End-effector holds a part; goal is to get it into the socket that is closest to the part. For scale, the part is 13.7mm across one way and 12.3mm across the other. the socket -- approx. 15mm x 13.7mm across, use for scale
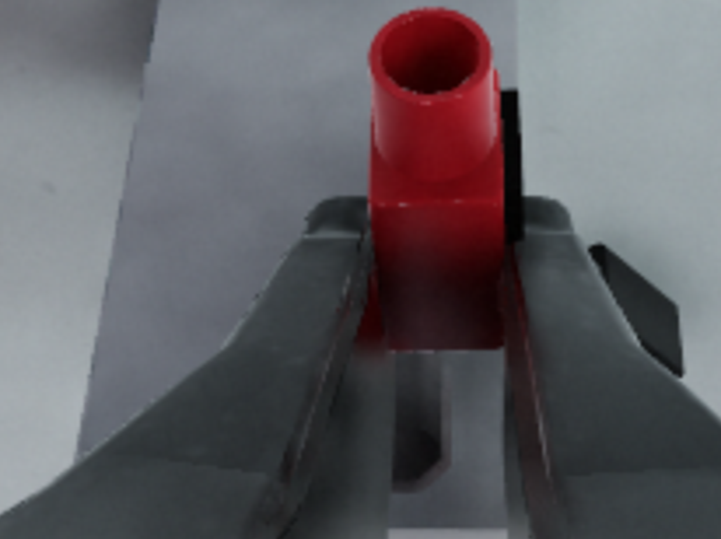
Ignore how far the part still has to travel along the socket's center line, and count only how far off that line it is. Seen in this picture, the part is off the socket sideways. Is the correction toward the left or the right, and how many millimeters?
Toward the left, 8.4 mm
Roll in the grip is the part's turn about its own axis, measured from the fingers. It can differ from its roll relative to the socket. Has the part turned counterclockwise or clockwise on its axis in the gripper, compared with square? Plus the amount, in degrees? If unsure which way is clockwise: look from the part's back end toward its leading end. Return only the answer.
1° counterclockwise
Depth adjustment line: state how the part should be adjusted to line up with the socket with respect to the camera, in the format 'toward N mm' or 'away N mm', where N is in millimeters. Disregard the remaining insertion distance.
toward 1.5 mm
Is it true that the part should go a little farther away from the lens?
No
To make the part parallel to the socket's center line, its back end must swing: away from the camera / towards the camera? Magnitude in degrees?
1° away
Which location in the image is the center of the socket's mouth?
(372, 408)
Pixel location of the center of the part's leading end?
(453, 282)
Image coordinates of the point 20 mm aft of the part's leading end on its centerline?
(446, 154)
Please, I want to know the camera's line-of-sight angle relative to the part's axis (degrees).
30
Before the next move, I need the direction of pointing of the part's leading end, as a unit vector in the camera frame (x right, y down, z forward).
[0.03, 0.66, 0.75]
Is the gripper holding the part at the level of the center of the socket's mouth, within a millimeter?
no
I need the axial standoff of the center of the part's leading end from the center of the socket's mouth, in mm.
19.9
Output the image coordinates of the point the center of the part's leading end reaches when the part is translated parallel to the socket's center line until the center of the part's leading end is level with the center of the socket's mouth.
(456, 387)
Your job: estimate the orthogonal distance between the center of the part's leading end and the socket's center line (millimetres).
8.5
